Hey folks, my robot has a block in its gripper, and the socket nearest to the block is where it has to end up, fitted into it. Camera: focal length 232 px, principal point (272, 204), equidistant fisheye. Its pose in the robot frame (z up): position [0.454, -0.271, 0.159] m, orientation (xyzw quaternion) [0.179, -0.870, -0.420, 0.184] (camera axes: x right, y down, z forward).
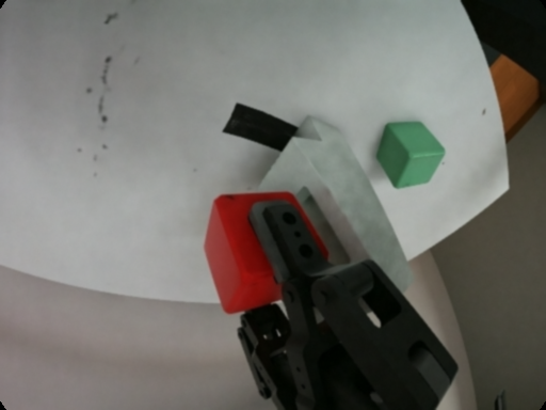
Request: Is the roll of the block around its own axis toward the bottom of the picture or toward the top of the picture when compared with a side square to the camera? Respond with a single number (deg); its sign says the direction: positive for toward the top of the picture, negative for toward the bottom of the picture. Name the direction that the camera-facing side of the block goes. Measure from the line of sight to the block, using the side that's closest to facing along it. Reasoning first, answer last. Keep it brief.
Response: Across its leading end, its midline runs from (278, 216) to (312, 279)
Square to the camera, that would run from (286, 208) to (301, 283)
So it's rolled about 28° toward the top of the picture
Final answer: 28

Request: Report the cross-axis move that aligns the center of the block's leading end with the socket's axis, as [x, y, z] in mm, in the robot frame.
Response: [0.0, 0.4, 0.0]

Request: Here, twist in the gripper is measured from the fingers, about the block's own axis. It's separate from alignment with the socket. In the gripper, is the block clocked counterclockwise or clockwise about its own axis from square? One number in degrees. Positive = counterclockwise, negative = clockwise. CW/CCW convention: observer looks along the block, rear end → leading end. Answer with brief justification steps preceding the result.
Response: Across its leading end, its midline runs from (278, 216) to (312, 279)
Square in the fingers, that would run from (280, 213) to (309, 281)
So it's rolled about 7° counterclockwise
Final answer: 7

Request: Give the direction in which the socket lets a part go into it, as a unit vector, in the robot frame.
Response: [-0.95, 0.00, -0.31]

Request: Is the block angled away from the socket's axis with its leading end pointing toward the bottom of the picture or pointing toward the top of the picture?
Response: Down

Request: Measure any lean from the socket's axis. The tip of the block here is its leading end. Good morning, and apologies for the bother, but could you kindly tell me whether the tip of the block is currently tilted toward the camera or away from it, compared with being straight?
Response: Toward

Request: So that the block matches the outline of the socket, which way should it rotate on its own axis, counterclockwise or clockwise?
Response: Clockwise

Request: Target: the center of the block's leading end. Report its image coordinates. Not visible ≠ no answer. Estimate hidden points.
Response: (294, 245)

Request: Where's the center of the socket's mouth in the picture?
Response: (301, 243)

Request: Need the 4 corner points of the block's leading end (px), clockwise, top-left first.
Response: (292, 190), (334, 257), (294, 295), (266, 237)

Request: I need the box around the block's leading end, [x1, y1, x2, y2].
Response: [266, 190, 334, 295]

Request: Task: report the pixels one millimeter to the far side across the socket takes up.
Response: 1.1

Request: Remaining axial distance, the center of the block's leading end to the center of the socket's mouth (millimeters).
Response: 7.0 mm

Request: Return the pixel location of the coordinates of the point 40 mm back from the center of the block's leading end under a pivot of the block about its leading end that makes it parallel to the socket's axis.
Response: (236, 262)

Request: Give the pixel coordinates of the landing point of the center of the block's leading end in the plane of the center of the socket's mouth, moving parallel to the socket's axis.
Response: (302, 243)

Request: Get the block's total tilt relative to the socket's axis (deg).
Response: 9°
